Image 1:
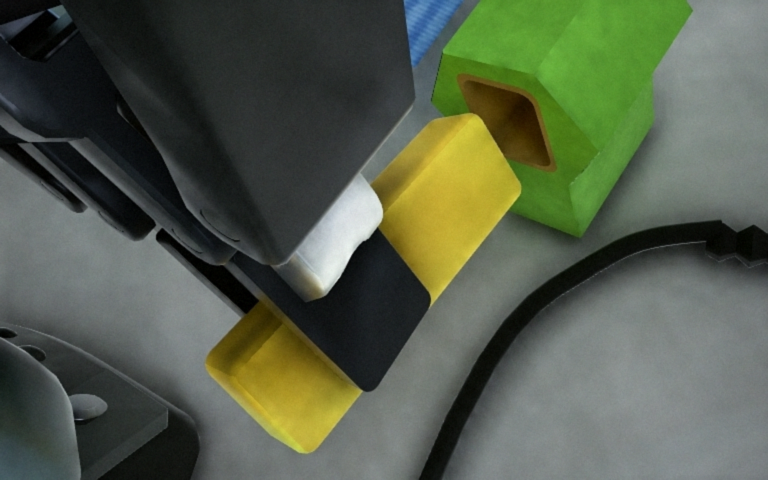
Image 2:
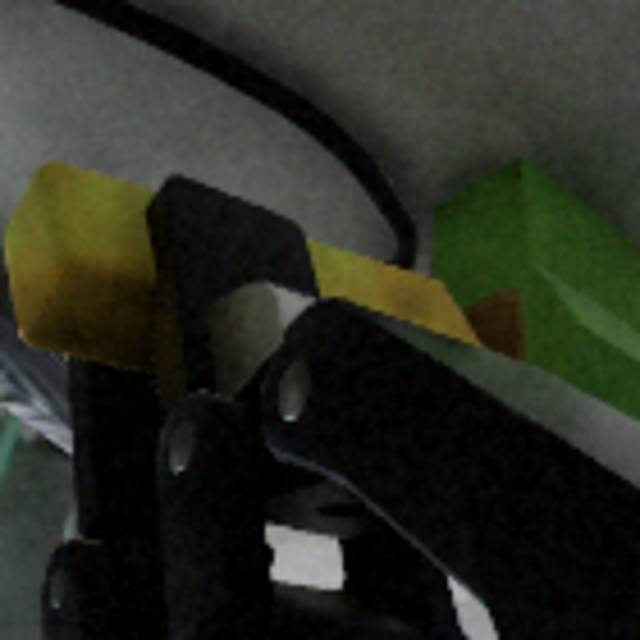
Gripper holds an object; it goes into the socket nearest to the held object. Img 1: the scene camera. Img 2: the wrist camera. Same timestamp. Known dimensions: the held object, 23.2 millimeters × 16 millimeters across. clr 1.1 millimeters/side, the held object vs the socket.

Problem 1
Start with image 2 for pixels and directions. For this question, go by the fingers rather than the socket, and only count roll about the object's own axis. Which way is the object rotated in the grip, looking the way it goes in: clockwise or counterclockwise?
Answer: counterclockwise

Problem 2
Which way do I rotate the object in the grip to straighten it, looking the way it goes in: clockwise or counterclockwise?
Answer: clockwise

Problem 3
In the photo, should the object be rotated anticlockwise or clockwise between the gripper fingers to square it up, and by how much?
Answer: It should be rotated 8° clockwise between the fingers.

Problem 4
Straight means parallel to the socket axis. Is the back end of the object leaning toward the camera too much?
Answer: Yes

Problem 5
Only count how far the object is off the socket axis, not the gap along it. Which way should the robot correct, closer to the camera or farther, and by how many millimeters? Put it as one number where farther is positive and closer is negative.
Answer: +1.5 mm

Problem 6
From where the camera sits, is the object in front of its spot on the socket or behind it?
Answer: in front

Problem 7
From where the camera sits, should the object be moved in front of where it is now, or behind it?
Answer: behind

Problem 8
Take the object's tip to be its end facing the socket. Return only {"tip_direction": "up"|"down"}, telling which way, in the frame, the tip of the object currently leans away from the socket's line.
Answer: {"tip_direction": "up"}

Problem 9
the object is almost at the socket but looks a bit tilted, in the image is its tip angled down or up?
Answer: its tip is angled up.

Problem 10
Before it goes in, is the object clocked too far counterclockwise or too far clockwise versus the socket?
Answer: counterclockwise

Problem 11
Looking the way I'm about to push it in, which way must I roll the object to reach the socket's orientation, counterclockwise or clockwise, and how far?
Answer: Clockwise, 25°.
